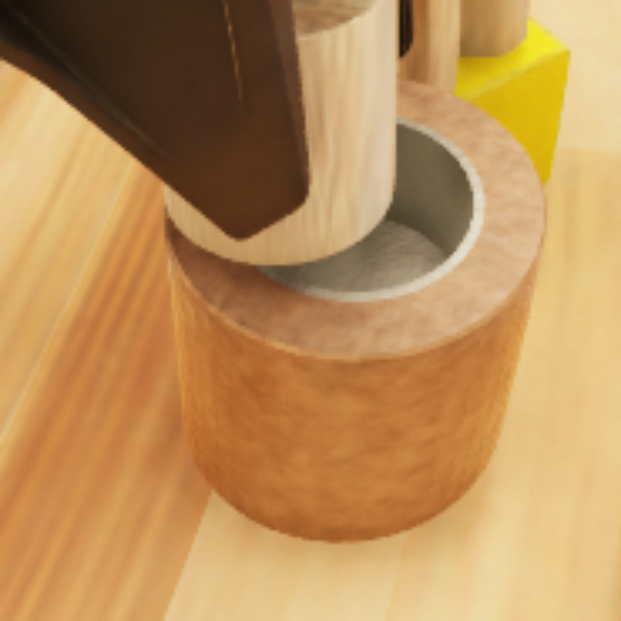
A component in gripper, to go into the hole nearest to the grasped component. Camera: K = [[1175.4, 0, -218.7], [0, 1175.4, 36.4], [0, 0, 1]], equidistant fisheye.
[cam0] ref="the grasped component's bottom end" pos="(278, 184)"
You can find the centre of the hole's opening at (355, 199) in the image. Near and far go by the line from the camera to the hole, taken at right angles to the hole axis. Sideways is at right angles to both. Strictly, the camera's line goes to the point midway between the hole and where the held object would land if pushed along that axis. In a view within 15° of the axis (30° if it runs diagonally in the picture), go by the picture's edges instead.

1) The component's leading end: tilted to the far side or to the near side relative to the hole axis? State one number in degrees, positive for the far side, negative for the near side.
-4
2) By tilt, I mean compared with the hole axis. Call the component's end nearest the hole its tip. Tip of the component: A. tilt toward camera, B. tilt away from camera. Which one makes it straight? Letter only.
B
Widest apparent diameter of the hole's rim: 236 px
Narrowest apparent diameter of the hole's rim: 173 px
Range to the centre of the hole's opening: 14.7 cm
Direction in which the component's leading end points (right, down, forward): [0.27, 0.83, 0.48]
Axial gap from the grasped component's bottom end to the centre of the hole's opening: 3.2 mm
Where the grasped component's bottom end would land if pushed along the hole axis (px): (279, 203)
